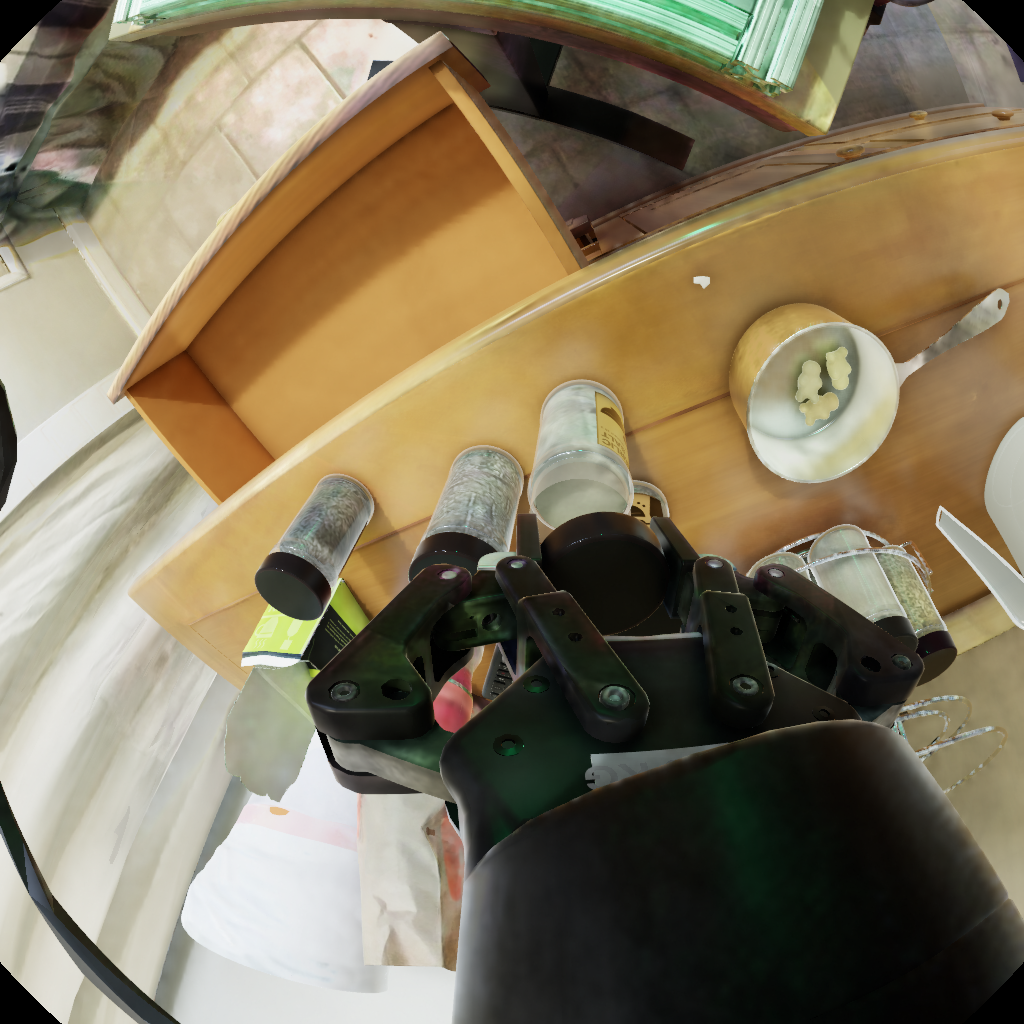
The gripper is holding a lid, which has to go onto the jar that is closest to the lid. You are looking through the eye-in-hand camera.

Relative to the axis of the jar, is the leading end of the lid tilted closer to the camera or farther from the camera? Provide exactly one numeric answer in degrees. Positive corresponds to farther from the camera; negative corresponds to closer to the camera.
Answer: 6
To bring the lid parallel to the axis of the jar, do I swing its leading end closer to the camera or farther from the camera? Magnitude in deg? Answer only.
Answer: 6 degrees closer
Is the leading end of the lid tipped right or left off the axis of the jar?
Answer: left
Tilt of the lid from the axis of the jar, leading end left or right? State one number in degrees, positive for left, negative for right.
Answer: 8
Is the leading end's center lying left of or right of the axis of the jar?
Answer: right
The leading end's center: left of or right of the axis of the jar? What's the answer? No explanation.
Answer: right
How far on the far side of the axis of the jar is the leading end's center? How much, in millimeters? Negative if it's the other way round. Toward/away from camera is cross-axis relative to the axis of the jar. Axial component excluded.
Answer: -1
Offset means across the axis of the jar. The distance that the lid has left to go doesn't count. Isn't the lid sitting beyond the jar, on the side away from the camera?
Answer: No
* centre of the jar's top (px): [580, 500]
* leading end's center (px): [598, 566]
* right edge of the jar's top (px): [626, 500]
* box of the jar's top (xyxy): [535, 462, 625, 534]
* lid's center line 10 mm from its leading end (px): [602, 585]
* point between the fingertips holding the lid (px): [591, 538]
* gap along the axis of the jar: 38 mm
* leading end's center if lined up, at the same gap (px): [578, 568]
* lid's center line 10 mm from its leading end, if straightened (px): [598, 587]
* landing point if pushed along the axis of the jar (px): [597, 498]
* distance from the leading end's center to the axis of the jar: 7 mm
